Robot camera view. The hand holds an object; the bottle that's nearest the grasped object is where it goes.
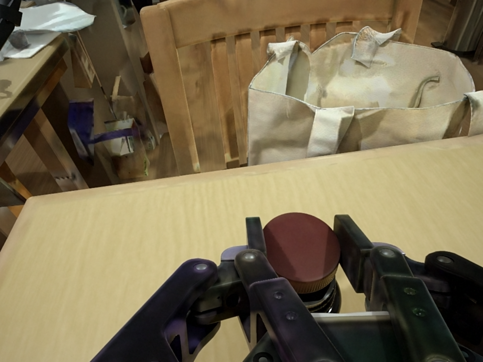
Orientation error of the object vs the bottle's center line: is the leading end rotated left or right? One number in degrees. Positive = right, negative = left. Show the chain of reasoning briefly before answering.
Leading end at [297, 255]
10 mm back along its center line: [299, 244]
If it were straight, that would be at [297, 244]
The difference has a component of 1.7 px right
At about 2.05 px/mm, that's 1.7 / 2.05 = 0.8 mm
Its rear end leans asin(0.8 / 10) = 5° that way, so its leading end points left
Answer: -5
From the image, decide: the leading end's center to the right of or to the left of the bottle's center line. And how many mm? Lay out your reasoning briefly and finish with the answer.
Leading end at [297, 255], bottle at [300, 272]
Gap along the axis ≈ 6.8 mm
Pushed straight on, it lands at [296, 261]
Its miss has a component of 5.3 px left
Scale that way ≈ 1.93 px/mm
Offset = 5.3 / 1.93 = 2.7 mm
Answer: 2.7 mm left
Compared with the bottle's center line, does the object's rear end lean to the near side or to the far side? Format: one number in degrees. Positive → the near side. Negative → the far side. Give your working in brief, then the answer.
Leading end at [297, 255]
10 mm back along its center line: [299, 244]
If it were straight, that would be at [297, 244]
The difference has a component of 0.4 px to the near side
At about 1.68 px/mm, that's 0.4 / 1.68 = 0.2 mm
Its rear end leans asin(0.2 / 10) = 1° that way, so its leading end points to the far side
Answer: 1
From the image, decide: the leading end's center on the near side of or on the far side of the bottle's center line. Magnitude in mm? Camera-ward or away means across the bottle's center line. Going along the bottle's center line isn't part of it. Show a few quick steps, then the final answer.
Leading end at [297, 255], bottle at [300, 272]
Gap along the axis ≈ 6.8 mm
Pushed straight on, it lands at [296, 261]
Its miss has a component of 10.3 px to the far side
Scale that way ≈ 1.68 px/mm
Offset = 10.3 / 1.68 = 6.1 mm
Answer: 6.1 mm to the far side
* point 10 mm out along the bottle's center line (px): [301, 262]
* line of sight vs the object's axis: 31°
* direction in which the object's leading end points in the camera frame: [0.01, 0.69, 0.73]
